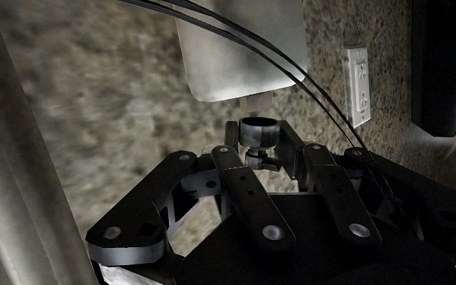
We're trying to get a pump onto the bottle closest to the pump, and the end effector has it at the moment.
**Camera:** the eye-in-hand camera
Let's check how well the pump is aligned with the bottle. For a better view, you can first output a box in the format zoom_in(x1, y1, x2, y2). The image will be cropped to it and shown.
zoom_in(220, 80, 320, 180)
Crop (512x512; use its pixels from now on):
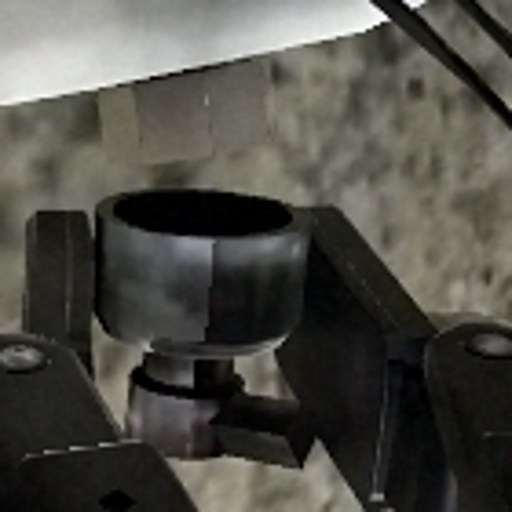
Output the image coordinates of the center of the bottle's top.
(193, 149)
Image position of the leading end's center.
(202, 207)
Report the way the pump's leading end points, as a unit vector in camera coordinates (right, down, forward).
[0.04, -0.93, -0.36]
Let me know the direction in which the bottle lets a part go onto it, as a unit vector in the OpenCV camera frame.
[-0.16, -0.96, -0.22]
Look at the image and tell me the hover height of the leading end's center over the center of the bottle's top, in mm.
8 mm
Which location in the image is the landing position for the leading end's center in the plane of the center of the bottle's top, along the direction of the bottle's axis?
(193, 144)
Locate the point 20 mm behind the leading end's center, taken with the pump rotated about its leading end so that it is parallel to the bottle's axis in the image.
(224, 368)
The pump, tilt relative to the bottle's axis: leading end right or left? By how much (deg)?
Right, 12°
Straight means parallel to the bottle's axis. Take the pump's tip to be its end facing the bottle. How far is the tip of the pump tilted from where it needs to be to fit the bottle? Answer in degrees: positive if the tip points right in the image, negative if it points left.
+12°
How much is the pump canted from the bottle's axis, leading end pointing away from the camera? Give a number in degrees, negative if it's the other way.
-7
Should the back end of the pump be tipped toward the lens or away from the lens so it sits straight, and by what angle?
Toward the lens, 7°
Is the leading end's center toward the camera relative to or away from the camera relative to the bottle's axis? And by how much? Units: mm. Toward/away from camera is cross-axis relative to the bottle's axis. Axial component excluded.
Hard to tell from this view: probably between 8 mm toward and 8 mm away. A closer look or another angle would help.
